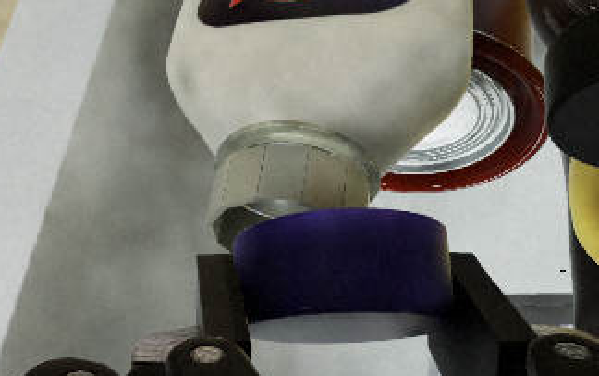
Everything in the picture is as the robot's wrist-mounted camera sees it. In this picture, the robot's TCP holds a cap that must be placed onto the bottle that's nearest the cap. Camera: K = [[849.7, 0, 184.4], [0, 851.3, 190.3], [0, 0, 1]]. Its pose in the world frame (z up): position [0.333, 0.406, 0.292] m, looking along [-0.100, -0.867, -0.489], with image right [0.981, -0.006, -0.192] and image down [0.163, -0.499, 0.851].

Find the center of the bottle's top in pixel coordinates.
(284, 240)

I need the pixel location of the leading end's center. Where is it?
(336, 237)

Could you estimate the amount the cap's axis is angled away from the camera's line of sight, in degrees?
76

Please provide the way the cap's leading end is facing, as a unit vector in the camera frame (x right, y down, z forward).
[-0.01, -0.95, 0.30]

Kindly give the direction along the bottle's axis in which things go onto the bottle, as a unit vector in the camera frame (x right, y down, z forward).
[0.19, -0.85, 0.49]

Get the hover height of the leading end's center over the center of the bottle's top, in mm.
11.5

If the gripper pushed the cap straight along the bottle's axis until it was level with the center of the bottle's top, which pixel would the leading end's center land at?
(342, 185)

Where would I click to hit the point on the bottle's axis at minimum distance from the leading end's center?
(277, 286)

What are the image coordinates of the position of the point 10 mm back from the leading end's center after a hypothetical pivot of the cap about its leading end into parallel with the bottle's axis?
(330, 284)

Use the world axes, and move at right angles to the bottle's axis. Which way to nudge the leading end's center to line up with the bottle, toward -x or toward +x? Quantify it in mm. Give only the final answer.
8.9 mm -x

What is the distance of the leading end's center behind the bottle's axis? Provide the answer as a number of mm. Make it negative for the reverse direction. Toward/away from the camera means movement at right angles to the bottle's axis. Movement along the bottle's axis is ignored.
-26.7

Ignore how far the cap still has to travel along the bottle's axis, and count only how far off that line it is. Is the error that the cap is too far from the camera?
No

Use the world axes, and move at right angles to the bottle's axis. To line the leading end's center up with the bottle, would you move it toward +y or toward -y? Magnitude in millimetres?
27.2 mm -y

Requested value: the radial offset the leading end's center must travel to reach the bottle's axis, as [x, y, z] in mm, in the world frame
[-8.9, -27.2, 0.0]

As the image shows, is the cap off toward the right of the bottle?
Yes

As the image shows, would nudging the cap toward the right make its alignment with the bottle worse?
Yes

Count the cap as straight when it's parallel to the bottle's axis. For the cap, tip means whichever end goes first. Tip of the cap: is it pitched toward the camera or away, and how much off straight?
Toward, 13°

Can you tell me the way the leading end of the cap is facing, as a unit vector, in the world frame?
[-0.20, 0.22, -0.96]

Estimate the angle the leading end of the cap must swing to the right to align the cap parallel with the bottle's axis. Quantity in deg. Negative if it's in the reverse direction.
11

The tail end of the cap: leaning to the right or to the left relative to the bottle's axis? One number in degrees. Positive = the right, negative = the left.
11
